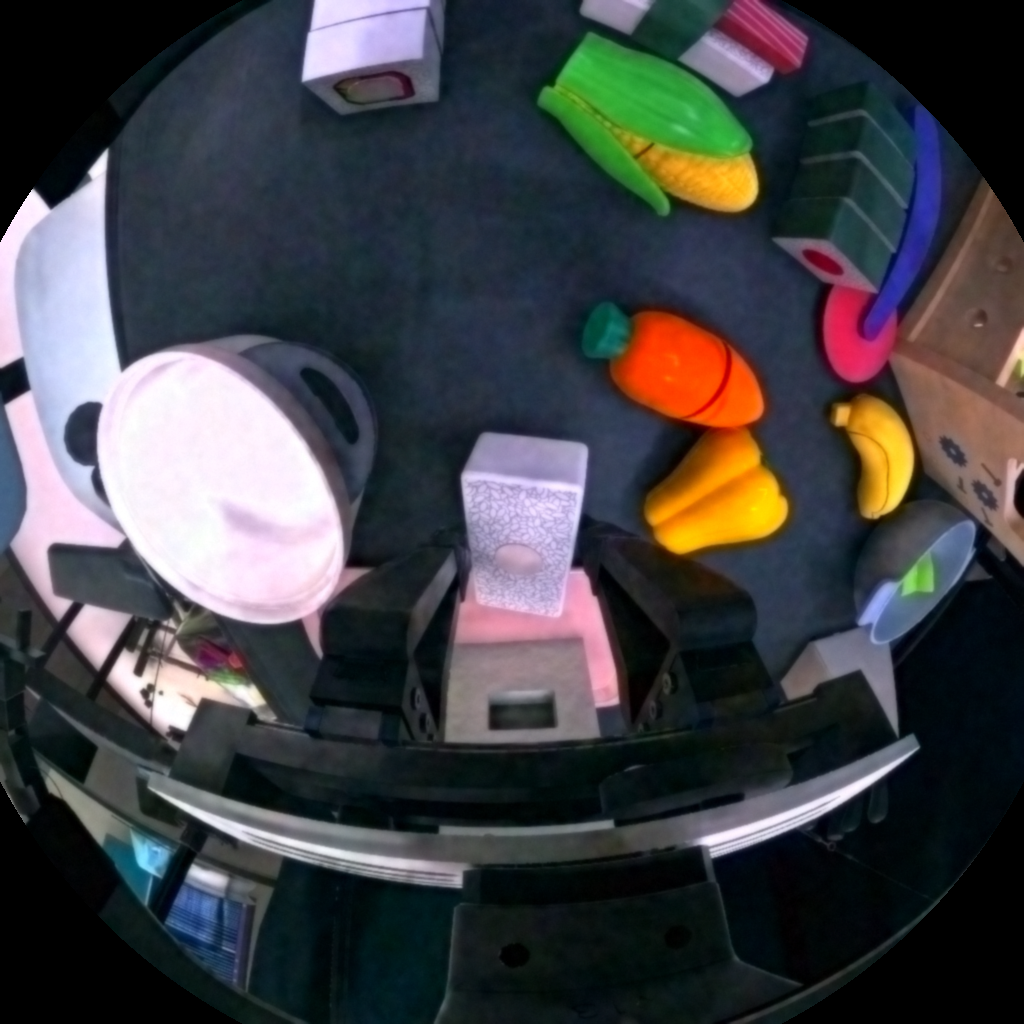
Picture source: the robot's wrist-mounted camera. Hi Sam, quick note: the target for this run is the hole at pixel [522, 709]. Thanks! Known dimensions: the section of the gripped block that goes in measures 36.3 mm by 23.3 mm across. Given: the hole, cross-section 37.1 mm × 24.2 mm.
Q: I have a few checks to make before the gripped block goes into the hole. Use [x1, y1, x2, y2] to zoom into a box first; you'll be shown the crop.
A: [210, 350, 720, 860]
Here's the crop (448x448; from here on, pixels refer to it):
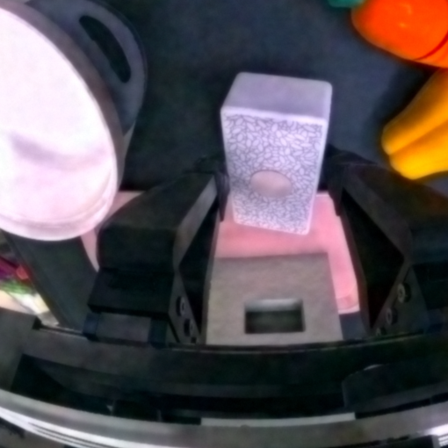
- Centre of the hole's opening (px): (274, 316)
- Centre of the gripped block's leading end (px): (275, 210)
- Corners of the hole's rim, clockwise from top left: (244, 300), (302, 298), (306, 331), (243, 334)
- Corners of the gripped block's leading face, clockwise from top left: (245, 186), (313, 197), (307, 236), (234, 224)
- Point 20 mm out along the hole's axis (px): (274, 300)
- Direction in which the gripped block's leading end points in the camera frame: [0.01, 0.71, 0.70]
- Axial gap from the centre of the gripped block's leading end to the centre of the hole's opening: 75.9 mm
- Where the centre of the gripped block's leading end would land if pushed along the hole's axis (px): (274, 291)
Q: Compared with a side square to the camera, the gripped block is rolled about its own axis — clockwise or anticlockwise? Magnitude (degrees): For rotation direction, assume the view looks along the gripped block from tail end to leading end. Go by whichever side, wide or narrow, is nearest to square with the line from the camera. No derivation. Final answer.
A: 10 degrees clockwise
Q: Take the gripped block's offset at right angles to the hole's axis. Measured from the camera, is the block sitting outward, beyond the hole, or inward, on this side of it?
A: Outward
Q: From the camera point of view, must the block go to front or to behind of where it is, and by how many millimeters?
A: To front, 18.6 mm
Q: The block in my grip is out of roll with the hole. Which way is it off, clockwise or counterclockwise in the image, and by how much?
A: Clockwise, by 13°.
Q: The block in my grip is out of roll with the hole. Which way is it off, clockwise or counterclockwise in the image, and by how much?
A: Clockwise, by 13°.
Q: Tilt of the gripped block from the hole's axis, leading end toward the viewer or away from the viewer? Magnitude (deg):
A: 10 degrees away
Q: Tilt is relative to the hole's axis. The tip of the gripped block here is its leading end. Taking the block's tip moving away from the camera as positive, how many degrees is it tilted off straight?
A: 10°
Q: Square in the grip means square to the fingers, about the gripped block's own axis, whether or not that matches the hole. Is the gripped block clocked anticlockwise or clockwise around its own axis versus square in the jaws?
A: Clockwise
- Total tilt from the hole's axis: 10 degrees
